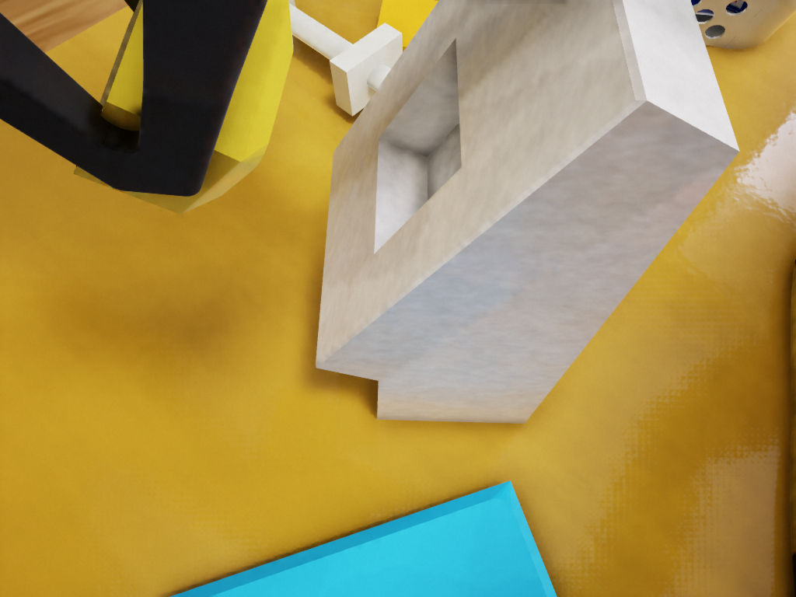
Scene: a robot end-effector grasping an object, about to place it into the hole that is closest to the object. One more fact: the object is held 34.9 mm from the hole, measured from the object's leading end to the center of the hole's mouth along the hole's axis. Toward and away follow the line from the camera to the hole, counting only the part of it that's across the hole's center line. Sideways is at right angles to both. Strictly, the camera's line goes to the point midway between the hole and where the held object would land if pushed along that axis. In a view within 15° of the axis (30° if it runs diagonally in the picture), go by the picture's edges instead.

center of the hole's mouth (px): (413, 150)
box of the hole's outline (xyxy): [374, 37, 461, 253]
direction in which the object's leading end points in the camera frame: [0.80, 0.30, 0.52]
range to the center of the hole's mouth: 13.6 cm
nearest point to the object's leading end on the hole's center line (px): (259, 87)
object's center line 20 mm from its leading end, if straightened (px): (140, 81)
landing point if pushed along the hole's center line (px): (413, 183)
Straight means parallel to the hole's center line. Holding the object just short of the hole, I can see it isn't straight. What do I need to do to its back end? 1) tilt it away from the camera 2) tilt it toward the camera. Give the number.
1
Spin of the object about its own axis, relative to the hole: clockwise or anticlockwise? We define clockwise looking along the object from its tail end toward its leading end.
clockwise
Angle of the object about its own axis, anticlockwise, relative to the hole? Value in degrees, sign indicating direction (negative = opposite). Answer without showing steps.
-14
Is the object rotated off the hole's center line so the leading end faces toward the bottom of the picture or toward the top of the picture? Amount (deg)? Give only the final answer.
down, 6 degrees
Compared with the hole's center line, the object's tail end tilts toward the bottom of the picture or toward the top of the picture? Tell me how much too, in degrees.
up, 6 degrees
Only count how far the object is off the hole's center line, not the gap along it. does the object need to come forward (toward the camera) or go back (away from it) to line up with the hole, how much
back, 7 mm
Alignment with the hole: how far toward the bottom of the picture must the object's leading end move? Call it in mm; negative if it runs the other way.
-7
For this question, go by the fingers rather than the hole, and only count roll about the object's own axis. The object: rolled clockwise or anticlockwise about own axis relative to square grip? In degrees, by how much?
clockwise, 11 degrees
